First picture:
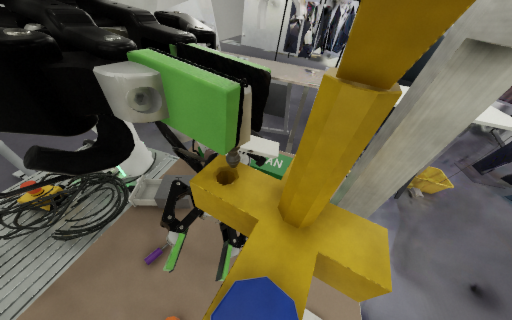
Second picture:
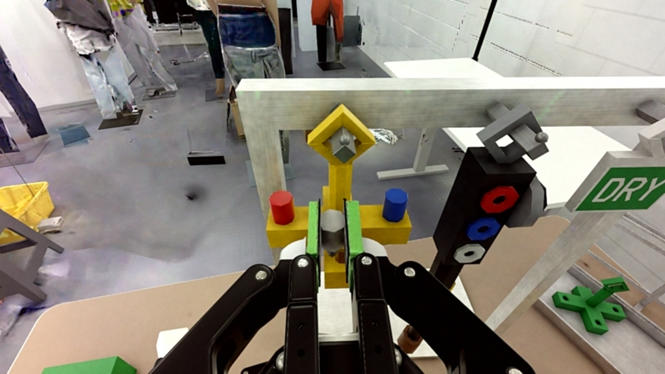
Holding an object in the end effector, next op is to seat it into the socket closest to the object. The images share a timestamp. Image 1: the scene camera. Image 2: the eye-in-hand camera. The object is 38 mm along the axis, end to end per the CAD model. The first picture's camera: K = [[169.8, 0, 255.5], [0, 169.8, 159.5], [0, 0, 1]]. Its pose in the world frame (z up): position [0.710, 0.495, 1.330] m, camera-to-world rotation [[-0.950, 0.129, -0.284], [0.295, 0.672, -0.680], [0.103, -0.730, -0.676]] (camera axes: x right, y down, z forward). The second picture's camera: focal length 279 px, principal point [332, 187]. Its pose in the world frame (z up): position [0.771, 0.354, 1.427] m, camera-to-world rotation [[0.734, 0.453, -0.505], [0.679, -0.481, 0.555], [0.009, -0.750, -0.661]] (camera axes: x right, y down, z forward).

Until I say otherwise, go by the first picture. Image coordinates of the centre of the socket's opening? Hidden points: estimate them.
[225, 175]
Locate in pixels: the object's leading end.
[233, 165]
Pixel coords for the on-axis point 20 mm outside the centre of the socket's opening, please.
[225, 142]
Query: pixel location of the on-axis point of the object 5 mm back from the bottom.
[233, 158]
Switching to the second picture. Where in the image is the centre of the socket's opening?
[341, 256]
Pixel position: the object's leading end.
[332, 255]
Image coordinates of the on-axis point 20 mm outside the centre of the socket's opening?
[342, 237]
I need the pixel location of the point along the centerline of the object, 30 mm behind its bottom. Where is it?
[332, 228]
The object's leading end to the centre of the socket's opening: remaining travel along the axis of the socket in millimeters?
1 mm
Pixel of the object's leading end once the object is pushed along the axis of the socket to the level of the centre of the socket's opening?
[332, 256]
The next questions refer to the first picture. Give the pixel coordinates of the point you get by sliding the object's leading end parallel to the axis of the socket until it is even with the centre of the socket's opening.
[233, 167]
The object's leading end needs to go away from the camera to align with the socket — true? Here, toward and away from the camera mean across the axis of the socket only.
No
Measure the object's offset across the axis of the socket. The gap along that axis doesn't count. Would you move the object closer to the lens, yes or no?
Yes
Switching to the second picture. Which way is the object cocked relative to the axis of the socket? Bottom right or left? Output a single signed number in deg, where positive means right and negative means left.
0.5
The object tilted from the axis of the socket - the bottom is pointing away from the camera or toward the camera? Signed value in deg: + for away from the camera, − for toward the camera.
4.0
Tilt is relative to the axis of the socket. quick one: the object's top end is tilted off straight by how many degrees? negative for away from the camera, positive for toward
+4.0°
